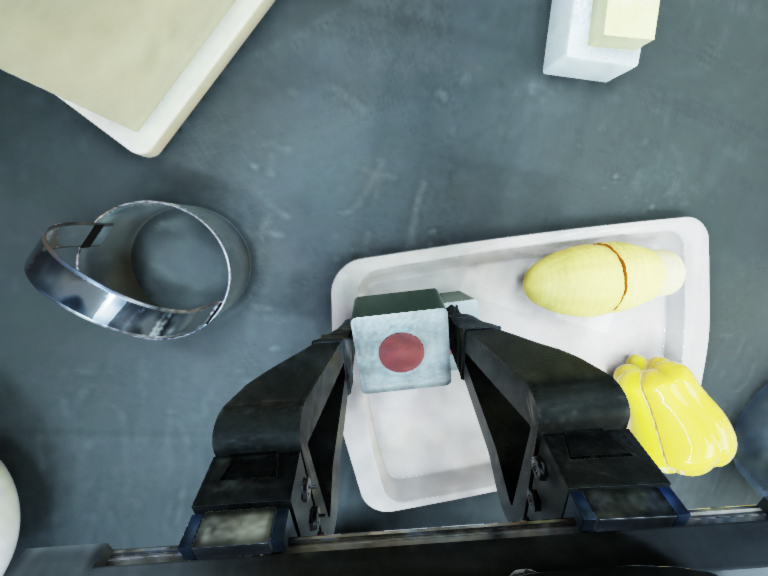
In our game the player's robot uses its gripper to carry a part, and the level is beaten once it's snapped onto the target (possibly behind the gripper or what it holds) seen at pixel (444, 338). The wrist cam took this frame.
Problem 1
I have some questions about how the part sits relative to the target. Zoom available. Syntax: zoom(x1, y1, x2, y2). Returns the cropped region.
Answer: zoom(270, 180, 560, 470)
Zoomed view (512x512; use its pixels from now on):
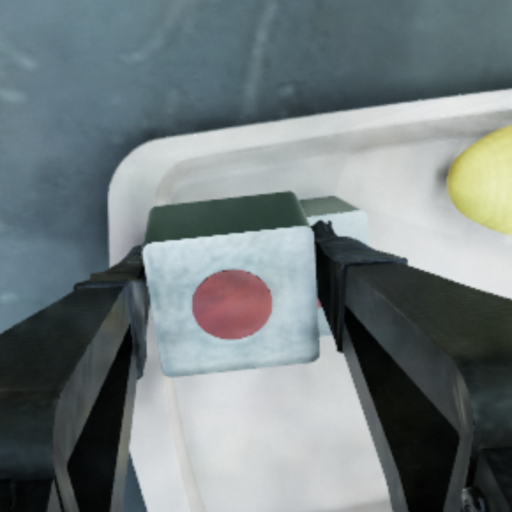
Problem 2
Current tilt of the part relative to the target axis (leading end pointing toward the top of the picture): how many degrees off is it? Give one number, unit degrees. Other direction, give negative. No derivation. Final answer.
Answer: 10
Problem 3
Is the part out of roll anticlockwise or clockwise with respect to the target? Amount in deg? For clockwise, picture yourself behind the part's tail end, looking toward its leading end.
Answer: anticlockwise, 2 deg
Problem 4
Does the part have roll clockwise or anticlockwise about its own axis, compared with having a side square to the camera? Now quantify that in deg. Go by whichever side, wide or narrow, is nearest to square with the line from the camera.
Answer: clockwise, 1 deg
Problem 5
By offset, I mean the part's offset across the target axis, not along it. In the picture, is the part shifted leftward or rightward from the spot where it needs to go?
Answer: It's shifted leftward.
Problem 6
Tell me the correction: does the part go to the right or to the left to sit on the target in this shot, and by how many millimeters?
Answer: To the right, 23.8 millimeters
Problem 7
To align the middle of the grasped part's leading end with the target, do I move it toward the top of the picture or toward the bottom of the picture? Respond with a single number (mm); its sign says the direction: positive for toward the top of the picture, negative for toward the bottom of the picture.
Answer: -8.6
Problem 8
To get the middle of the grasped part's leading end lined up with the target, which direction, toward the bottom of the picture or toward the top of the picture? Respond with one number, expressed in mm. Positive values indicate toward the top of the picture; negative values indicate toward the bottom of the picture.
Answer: -8.6
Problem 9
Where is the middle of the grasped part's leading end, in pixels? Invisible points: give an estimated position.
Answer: (228, 260)
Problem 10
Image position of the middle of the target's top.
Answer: (308, 280)
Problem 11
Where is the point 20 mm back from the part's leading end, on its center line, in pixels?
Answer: (234, 301)
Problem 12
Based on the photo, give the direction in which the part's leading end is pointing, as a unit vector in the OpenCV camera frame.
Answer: [-0.02, -0.36, 0.93]
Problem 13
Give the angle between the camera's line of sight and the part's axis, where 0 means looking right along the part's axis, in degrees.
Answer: 28 deg
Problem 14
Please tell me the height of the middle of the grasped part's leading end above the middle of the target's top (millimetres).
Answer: 6.0 mm
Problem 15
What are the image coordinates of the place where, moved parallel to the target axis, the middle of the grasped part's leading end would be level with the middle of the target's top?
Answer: (224, 254)
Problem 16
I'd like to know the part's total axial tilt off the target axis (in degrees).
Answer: 12 deg
